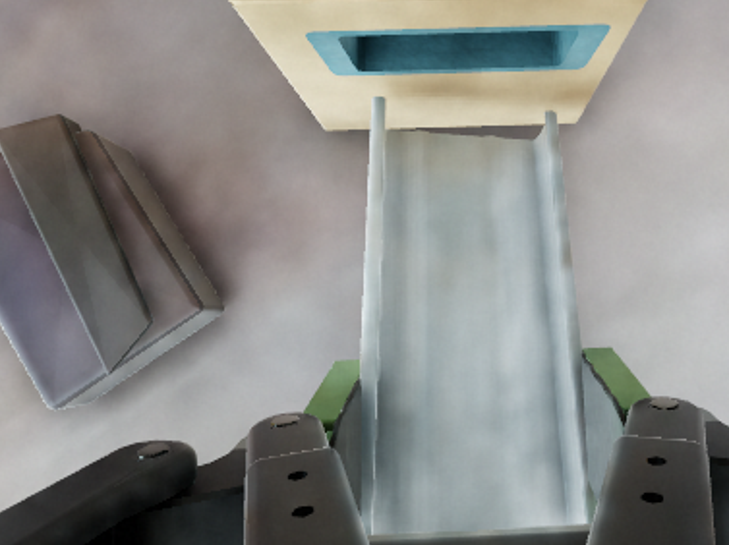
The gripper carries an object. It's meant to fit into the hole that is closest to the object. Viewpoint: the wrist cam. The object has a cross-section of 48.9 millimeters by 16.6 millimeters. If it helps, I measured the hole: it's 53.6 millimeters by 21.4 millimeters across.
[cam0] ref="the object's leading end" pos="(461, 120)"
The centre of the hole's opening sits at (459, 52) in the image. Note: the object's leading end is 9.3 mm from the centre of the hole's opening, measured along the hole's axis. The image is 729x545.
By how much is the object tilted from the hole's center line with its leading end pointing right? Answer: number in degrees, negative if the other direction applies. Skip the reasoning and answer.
0
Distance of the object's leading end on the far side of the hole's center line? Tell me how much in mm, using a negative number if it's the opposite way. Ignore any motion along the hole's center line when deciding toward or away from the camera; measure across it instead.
24.1
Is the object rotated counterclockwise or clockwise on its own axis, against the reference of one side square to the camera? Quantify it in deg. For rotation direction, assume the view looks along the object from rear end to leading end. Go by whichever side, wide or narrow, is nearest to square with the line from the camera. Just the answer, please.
12° clockwise
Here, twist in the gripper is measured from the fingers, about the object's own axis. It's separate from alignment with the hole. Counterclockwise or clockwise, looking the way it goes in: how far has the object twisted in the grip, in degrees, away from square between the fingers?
clockwise, 12 degrees
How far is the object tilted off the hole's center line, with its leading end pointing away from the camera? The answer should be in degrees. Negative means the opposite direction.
14
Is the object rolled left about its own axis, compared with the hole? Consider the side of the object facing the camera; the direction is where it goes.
No
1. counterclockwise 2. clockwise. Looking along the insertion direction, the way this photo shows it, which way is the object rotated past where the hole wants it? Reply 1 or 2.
2
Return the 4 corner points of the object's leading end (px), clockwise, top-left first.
(372, 95), (558, 111), (539, 142), (368, 129)
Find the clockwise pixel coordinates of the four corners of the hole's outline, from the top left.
(337, 36), (579, 29), (564, 66), (353, 72)
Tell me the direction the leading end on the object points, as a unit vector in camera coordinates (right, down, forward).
[-0.03, -0.89, 0.45]
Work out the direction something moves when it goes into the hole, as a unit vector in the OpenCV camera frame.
[-0.03, -0.98, 0.22]
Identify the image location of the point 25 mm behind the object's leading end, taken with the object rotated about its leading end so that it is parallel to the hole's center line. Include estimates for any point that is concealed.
(464, 212)
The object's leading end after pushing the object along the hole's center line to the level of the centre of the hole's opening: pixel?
(460, 87)
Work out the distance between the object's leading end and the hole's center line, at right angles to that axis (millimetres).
24.1
